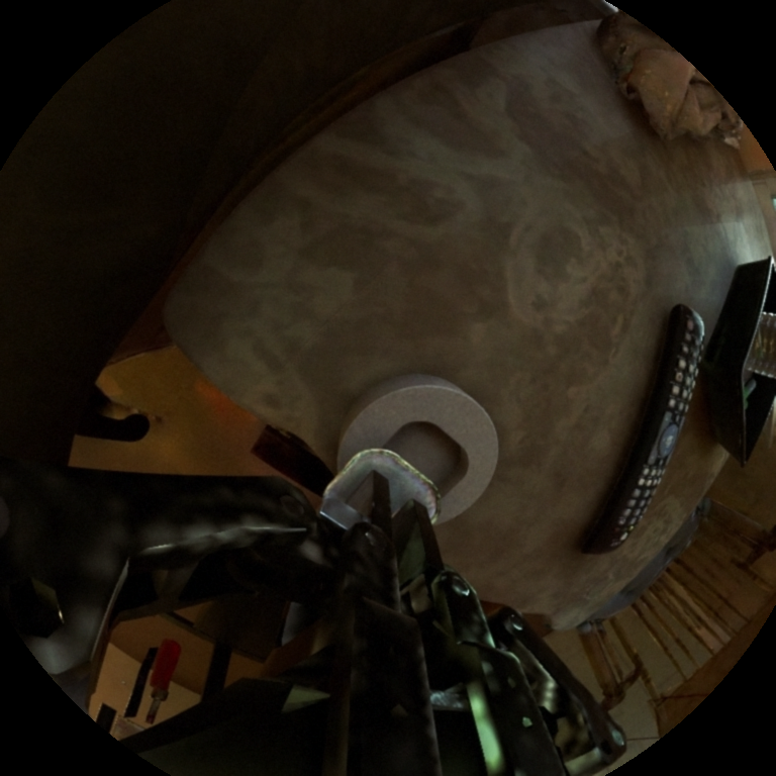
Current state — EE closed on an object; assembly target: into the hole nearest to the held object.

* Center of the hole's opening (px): [421, 466]
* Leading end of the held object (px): [382, 503]
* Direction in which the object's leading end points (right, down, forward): [-0.12, -0.03, 0.99]
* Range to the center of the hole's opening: 14.3 cm
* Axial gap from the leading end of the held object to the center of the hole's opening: 28.5 mm
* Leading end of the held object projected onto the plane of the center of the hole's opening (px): [376, 466]
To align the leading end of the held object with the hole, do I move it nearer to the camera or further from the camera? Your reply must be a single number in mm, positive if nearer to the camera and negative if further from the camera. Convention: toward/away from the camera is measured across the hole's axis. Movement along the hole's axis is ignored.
-6.8
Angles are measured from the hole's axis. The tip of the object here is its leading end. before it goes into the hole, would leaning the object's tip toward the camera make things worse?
no
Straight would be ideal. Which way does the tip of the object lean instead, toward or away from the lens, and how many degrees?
Away from the lens, 12°
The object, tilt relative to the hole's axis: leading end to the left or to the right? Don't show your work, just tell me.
Left
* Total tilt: 13°
